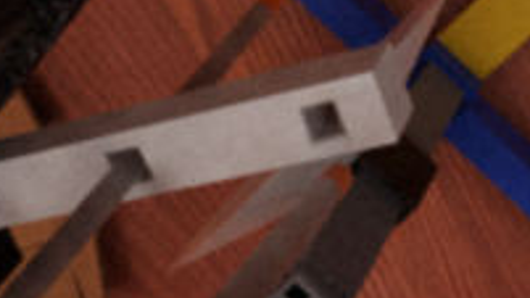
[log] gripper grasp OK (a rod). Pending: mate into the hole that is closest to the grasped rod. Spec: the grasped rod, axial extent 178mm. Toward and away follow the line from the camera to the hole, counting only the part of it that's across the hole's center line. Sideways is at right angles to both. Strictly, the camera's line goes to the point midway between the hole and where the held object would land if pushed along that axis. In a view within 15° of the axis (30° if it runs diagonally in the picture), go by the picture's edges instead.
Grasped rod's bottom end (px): (343, 171)
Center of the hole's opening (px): (321, 122)
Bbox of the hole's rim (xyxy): [299, 102, 344, 142]
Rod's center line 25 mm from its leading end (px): (310, 211)
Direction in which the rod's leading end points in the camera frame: [0.25, -0.28, 0.93]
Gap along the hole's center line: 2.5 mm
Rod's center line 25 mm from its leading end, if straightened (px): (304, 240)
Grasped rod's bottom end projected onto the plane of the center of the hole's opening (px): (346, 165)
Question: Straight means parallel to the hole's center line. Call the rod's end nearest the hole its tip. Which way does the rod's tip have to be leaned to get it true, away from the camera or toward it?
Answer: Toward
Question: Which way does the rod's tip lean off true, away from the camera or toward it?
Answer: Away
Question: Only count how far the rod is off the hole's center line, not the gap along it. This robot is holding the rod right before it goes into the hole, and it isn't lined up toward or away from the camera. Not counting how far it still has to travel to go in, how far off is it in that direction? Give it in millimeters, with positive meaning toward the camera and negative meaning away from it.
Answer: -4.8 mm
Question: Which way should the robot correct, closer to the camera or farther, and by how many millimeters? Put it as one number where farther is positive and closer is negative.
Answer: -4.8 mm
